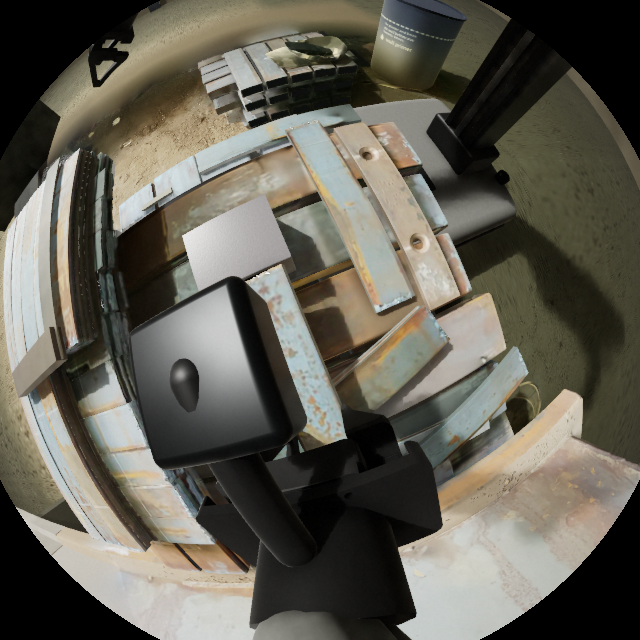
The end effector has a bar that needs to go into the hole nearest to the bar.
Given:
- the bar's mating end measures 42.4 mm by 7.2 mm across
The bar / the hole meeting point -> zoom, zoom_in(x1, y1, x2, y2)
zoom_in(130, 190, 400, 460)
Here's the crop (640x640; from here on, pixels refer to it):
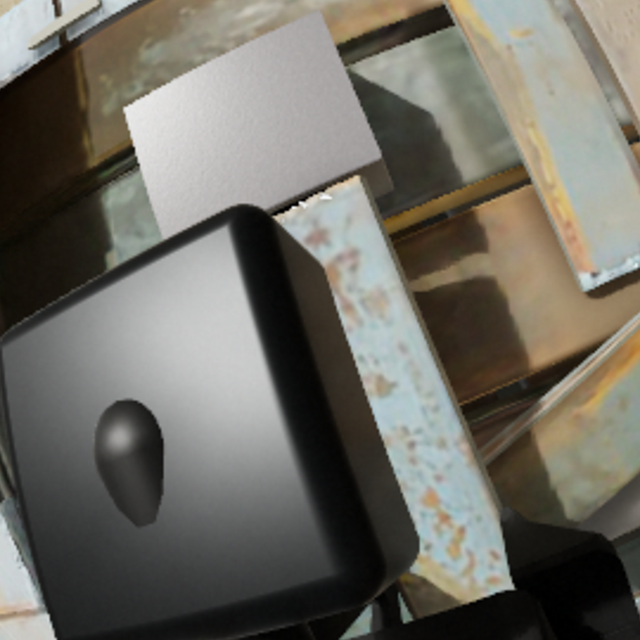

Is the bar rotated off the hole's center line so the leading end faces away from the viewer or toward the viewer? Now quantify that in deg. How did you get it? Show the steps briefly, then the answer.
If it were straight, the bar would be seen about 75° from end-on
It's seen about 75° from end-on
Its tail end leans 75 - 75 = 0°
Answer: 0 deg

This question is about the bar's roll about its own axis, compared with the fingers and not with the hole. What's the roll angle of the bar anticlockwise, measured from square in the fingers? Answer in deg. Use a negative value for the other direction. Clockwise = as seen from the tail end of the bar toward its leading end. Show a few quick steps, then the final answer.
Across its leading end, its midline runs from [248, 231] to [360, 173]
Square in the fingers, that would run from [243, 230] to [363, 175]
So it's rolled about 10° anticlockwise
Answer: 10

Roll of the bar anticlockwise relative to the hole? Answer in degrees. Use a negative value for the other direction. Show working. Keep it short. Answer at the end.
Across its leading end, its midline runs from [248, 231] to [360, 173]
Matched to the hole, that would run from [242, 229] to [364, 176]
So it's rolled about 13° anticlockwise
Answer: 13

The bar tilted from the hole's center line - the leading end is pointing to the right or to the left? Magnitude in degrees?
Right, 1 deg
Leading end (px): [301, 202]
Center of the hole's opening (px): [289, 208]
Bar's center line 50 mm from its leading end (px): [360, 352]
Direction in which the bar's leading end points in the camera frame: [-0.38, -0.92, 0.01]
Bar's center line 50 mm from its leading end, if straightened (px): [363, 351]
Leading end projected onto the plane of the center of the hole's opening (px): [297, 192]
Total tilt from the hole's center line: 1 deg
